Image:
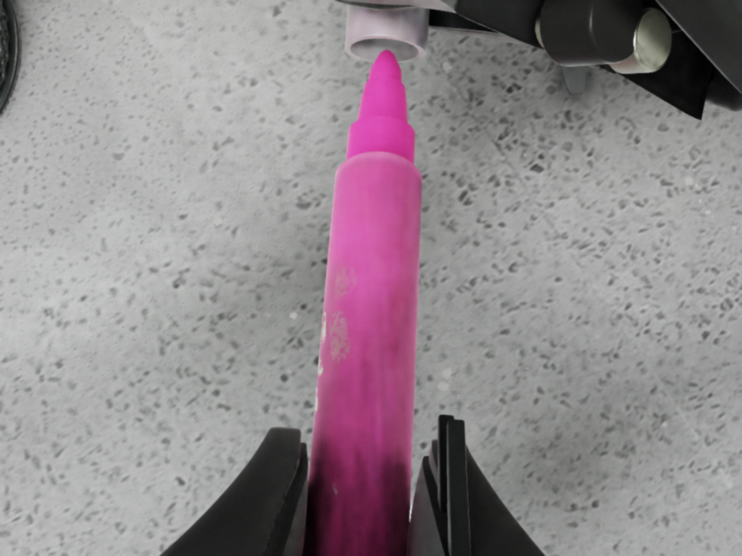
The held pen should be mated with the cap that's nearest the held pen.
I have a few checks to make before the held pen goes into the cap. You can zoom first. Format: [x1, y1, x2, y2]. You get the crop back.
[270, 0, 460, 190]
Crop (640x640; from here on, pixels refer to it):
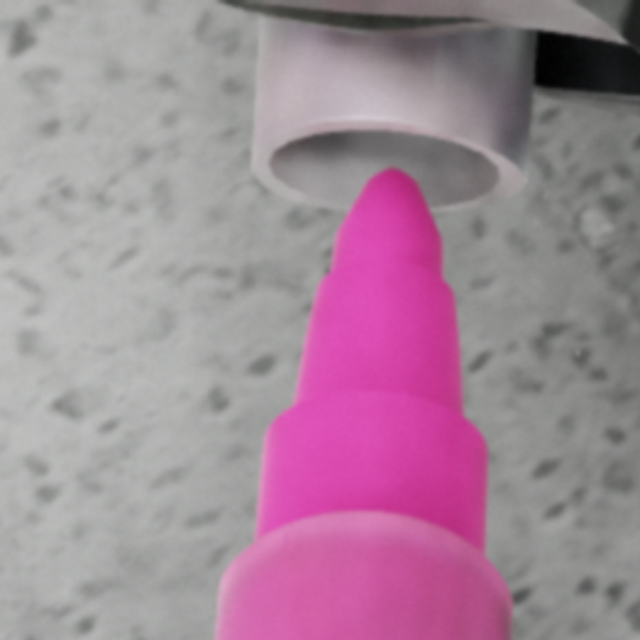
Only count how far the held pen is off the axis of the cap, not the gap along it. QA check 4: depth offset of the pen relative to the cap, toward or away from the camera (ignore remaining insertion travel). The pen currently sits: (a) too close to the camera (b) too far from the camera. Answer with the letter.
a
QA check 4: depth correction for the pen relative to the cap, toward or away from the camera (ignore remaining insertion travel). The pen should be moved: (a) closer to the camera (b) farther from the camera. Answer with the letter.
b
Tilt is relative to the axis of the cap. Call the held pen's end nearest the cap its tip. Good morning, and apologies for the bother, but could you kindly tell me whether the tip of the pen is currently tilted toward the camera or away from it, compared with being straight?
Away
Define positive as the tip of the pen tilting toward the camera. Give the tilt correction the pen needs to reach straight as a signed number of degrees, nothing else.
17
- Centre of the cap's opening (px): (384, 170)
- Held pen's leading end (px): (393, 174)
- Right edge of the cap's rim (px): (501, 178)
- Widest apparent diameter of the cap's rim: 230 px
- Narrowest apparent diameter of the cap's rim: 79 px
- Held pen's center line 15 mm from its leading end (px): (378, 415)
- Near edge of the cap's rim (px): (386, 129)
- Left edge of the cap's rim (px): (267, 163)
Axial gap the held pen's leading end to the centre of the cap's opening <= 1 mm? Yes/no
Yes
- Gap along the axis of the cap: 0.5 mm
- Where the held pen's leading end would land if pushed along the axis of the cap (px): (393, 165)
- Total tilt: 17°
